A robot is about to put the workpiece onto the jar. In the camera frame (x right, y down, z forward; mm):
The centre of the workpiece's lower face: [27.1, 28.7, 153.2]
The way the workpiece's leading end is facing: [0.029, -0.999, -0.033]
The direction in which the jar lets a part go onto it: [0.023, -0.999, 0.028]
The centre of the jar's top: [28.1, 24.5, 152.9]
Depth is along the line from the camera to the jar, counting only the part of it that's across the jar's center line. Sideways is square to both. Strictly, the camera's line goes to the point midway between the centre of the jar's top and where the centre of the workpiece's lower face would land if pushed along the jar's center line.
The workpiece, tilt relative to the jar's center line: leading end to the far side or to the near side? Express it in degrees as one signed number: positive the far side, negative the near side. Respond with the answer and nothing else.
-3

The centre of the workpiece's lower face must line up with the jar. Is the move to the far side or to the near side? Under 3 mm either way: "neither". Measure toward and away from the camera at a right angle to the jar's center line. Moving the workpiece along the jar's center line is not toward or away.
neither

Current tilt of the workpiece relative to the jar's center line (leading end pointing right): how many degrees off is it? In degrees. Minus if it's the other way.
1

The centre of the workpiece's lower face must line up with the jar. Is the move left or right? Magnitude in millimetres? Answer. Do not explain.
1 mm right
